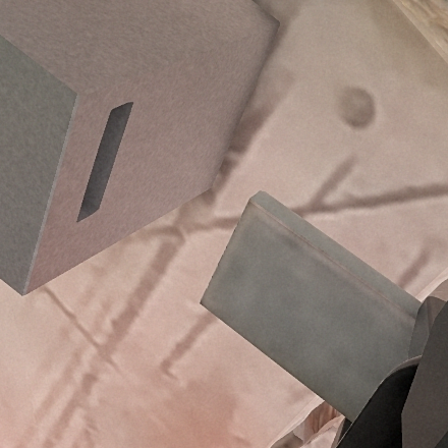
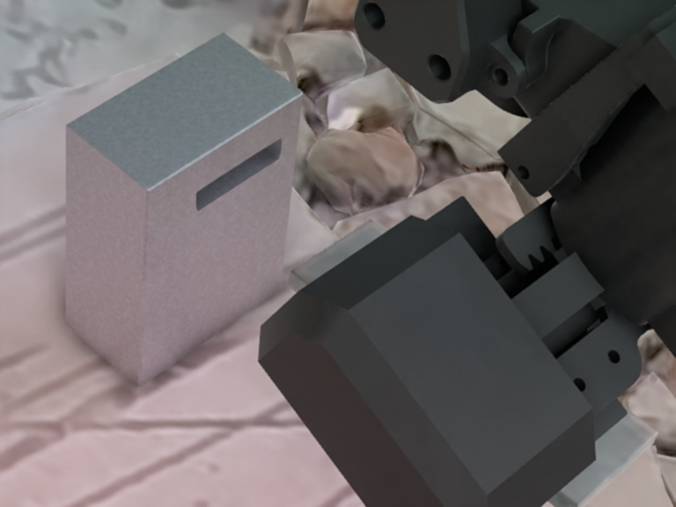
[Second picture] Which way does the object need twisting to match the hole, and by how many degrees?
Counterclockwise, 3°
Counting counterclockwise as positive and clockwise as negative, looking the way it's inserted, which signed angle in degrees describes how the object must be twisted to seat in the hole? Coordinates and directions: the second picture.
3°
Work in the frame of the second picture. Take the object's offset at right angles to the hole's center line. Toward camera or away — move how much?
3 mm toward the camera.
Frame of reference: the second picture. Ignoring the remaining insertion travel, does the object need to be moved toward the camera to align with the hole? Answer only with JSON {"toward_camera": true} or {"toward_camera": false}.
{"toward_camera": true}
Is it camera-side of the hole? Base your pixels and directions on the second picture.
No.
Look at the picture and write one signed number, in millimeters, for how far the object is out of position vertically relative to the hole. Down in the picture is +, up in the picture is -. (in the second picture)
+2 mm
